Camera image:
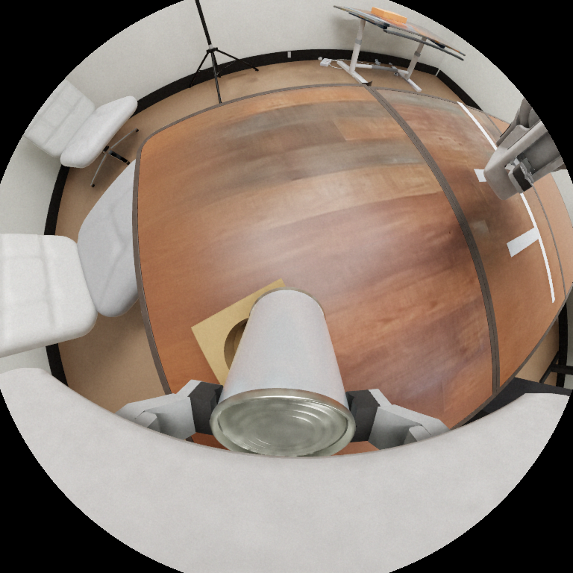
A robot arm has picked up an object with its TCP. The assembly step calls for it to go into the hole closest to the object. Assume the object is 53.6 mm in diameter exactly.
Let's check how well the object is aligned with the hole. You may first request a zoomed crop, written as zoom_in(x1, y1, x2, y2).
zoom_in(90, 170, 410, 490)
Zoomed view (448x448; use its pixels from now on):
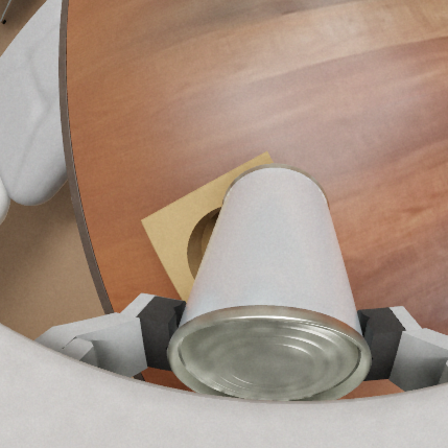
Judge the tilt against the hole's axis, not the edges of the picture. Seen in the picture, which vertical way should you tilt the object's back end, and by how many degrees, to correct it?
Up, 27°
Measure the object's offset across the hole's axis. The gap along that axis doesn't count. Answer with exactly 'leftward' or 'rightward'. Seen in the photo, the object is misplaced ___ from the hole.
rightward
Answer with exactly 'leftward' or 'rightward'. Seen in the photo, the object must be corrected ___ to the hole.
leftward
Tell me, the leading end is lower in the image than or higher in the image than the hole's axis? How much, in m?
Higher, 0.0251 m
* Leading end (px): (275, 213)
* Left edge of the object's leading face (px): (222, 212)
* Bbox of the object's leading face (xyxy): [222, 162, 328, 255]
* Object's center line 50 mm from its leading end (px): (272, 282)
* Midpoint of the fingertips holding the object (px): (270, 325)
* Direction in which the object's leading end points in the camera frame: [0.02, -0.34, 0.94]
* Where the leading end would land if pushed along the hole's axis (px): (276, 212)
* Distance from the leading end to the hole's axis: 0.0327 m
